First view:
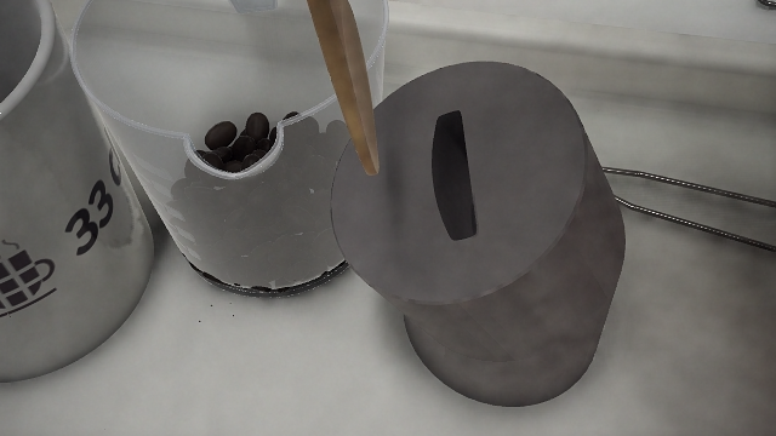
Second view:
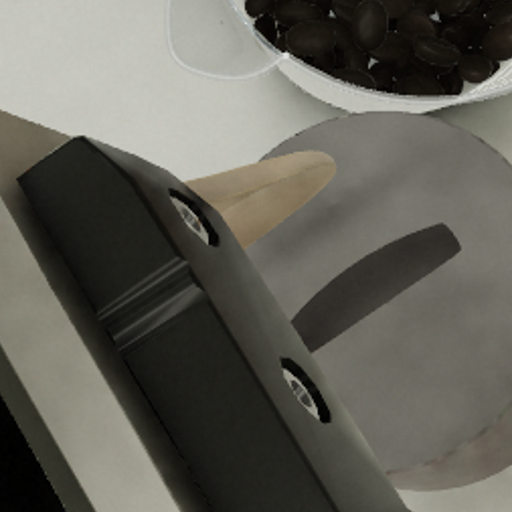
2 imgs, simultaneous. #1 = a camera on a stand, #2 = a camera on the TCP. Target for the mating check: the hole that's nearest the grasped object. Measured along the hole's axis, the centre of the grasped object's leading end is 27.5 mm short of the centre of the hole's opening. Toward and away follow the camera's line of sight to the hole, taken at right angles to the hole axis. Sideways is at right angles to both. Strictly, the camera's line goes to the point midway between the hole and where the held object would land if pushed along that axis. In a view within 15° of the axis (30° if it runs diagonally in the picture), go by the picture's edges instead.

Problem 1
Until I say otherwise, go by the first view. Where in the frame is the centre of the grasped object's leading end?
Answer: [370, 136]

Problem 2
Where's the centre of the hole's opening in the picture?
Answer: [450, 174]

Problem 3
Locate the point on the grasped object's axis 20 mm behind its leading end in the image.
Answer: [353, 87]

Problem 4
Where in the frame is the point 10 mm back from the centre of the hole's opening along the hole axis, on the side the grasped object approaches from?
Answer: [435, 154]

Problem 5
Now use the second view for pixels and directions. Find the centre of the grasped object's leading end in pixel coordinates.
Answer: [275, 217]

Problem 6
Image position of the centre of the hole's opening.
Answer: [364, 286]

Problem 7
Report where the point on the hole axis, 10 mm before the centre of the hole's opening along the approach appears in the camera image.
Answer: [348, 273]

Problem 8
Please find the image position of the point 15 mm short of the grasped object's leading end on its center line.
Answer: [246, 218]

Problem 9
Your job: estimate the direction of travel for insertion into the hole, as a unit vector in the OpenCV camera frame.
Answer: [0.36, 0.22, 0.91]

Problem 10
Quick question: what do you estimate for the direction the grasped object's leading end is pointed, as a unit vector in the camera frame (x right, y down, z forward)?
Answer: [0.30, -0.05, 0.95]

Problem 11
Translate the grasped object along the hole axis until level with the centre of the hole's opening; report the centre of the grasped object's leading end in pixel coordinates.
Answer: [327, 259]

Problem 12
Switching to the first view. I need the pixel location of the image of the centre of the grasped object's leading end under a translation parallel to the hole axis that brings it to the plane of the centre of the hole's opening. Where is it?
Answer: [420, 194]

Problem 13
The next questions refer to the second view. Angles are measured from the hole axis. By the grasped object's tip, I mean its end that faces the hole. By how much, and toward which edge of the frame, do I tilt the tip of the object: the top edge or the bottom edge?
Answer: 16.0° toward the bottom edge

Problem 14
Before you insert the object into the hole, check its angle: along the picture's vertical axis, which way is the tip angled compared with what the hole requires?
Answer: Up

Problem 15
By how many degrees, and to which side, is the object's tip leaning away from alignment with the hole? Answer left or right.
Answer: 2.8 degrees, left

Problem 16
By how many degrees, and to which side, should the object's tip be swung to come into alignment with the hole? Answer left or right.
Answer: 2.8 degrees, right

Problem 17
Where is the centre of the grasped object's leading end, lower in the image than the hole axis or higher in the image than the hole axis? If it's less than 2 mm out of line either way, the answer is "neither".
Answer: Higher

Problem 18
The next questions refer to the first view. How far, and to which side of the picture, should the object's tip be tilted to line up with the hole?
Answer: 10.8° to the right
